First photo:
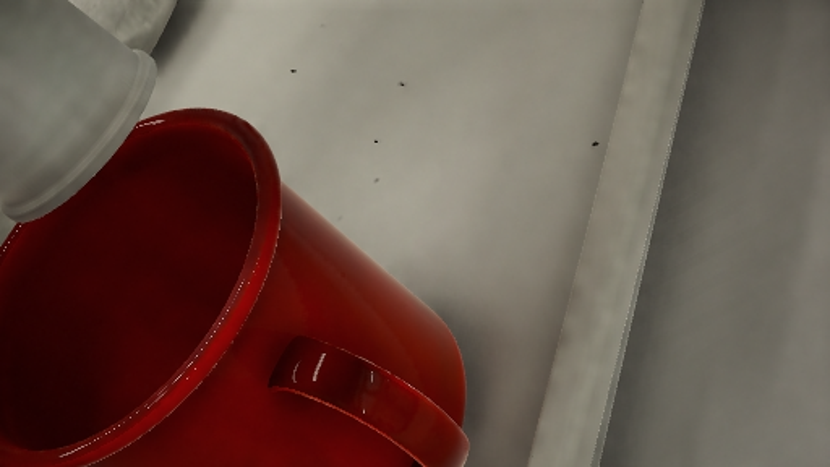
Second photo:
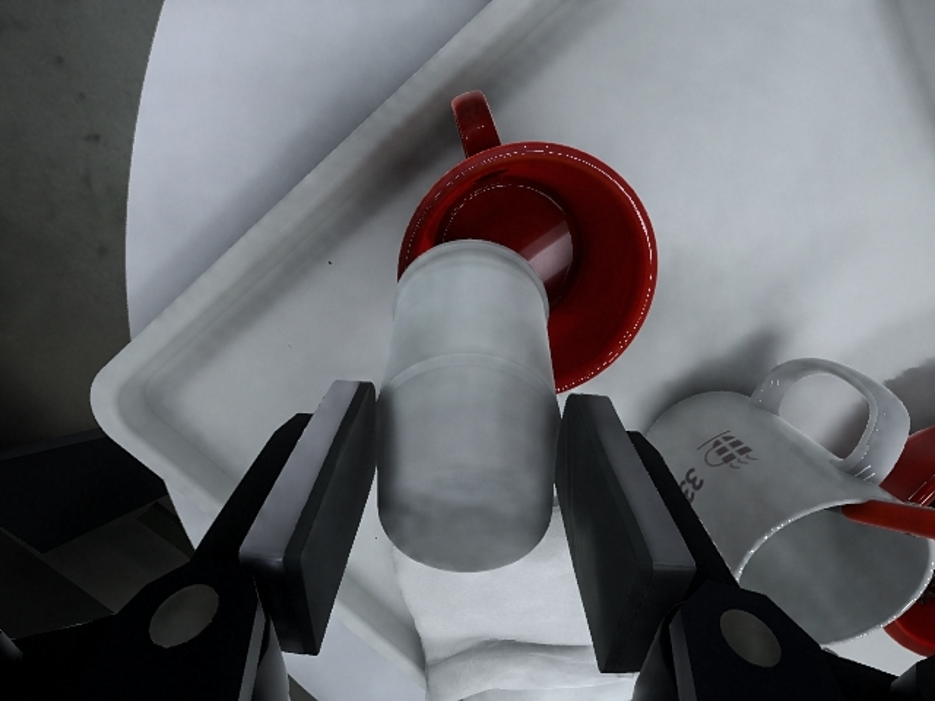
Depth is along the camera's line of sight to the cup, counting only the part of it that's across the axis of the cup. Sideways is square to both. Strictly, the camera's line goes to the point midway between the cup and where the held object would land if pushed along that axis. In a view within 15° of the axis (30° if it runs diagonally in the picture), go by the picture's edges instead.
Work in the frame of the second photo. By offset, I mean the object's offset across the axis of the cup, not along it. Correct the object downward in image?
No
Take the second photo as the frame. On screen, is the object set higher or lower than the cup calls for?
lower
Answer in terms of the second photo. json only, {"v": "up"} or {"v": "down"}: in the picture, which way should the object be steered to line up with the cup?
{"v": "up"}
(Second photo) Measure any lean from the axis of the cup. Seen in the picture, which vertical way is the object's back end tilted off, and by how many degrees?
Down, 14°
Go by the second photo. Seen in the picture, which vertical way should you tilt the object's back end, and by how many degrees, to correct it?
Up, 14°
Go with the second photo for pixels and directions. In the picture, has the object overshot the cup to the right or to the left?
It has overshot to the left.
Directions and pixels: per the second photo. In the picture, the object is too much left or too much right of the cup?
Too much left
